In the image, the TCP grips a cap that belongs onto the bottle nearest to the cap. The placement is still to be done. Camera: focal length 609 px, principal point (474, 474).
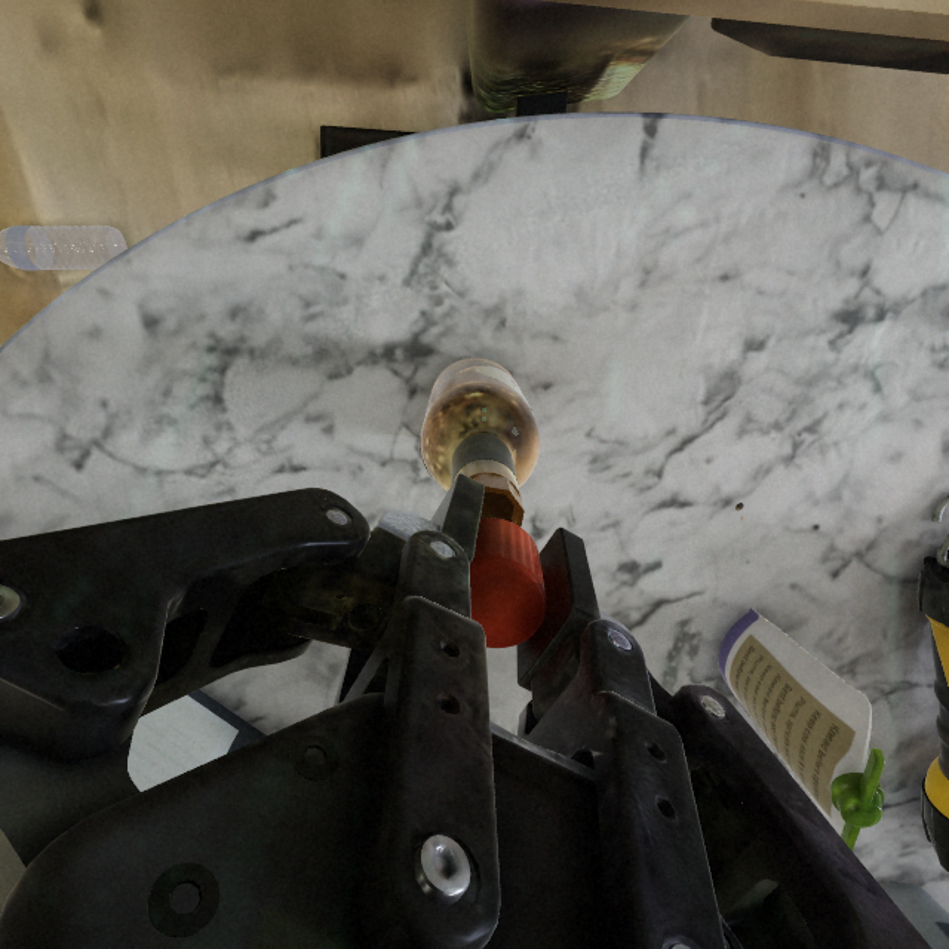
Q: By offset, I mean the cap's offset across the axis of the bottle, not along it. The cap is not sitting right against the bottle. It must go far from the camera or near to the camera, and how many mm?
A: Near to the camera, by 3.5 mm.

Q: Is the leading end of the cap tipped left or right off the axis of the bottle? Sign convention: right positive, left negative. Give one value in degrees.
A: 5

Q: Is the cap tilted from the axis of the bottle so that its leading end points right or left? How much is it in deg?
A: 5° right

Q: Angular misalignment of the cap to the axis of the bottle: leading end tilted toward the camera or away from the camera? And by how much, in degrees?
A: 6° toward

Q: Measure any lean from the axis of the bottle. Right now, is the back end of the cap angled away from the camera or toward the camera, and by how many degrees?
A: Away from the camera, 6 degrees

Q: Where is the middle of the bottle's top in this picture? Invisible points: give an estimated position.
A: (489, 518)

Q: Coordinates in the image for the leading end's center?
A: (493, 560)

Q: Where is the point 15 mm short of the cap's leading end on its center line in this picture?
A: (491, 595)

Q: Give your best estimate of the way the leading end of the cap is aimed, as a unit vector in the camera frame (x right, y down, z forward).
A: [0.06, -0.39, 0.92]

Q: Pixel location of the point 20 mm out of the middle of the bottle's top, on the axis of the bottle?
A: (493, 548)

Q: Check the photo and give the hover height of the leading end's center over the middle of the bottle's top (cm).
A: 1.92

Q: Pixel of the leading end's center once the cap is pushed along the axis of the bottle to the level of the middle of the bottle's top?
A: (489, 530)
